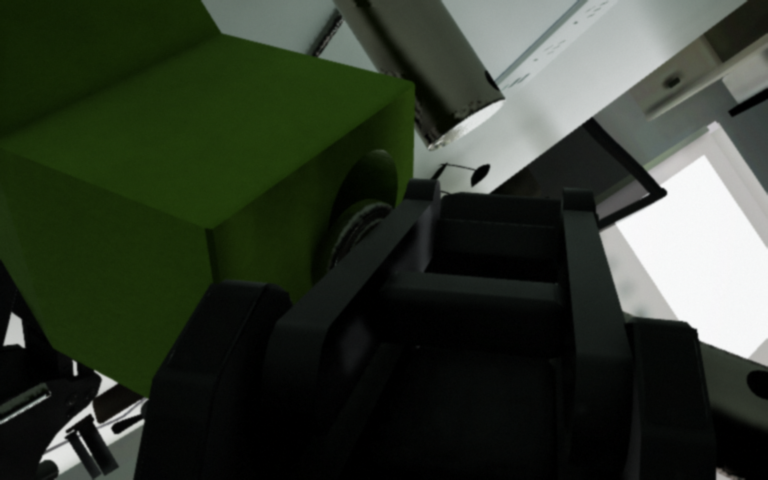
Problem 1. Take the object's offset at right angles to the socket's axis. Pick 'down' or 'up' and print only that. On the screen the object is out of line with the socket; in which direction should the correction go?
up
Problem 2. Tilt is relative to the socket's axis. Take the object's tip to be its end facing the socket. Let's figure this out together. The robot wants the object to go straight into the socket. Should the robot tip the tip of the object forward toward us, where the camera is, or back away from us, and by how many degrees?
Forward toward us, 4 degrees.
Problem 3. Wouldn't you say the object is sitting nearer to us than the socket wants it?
Yes
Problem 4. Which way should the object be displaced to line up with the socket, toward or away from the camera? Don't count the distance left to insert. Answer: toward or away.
away
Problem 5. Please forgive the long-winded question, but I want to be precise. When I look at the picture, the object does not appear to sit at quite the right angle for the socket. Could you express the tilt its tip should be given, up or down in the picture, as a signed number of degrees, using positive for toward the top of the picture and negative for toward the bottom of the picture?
-2°
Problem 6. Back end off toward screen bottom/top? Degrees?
Toward screen bottom, 2°
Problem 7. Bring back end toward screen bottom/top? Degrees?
Toward screen top, 2°
